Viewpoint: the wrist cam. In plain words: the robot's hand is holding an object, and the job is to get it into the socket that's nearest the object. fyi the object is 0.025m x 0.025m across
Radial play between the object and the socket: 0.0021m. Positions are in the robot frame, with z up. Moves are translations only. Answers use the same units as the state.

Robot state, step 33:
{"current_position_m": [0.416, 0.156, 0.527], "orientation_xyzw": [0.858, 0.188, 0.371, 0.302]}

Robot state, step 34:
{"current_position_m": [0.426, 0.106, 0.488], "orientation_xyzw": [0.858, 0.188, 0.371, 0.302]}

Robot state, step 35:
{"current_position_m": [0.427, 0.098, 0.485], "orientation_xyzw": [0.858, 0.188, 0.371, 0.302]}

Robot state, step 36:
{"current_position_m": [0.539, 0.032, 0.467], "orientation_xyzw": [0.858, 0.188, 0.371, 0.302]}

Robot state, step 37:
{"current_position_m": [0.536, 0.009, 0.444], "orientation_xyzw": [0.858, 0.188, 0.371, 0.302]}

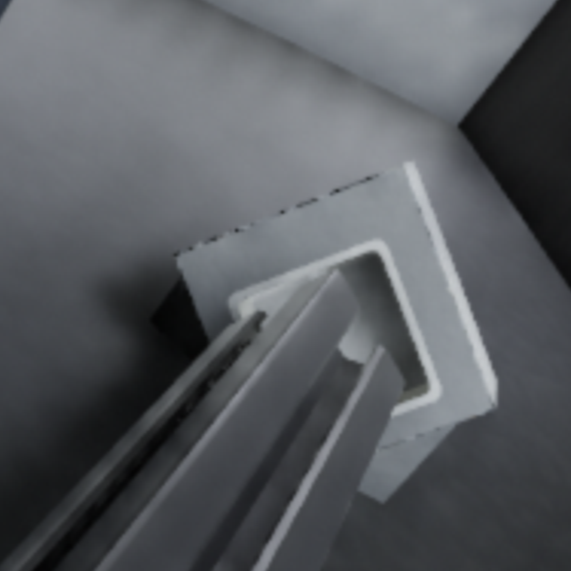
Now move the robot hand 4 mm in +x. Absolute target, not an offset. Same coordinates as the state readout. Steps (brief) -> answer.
Now at [0.536, 0.009, 0.444]
Move by [0.004, 0.000, 0.000]
x: 0.536 + 0.004 = 0.540
y: 0.009 + 0.000 = 0.009
z: 0.444 + 0.000 = 0.444
Final answer: [0.540, 0.009, 0.444]
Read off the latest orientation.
[0.858, 0.188, 0.371, 0.302]
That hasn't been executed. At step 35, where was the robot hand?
[0.427, 0.098, 0.485]
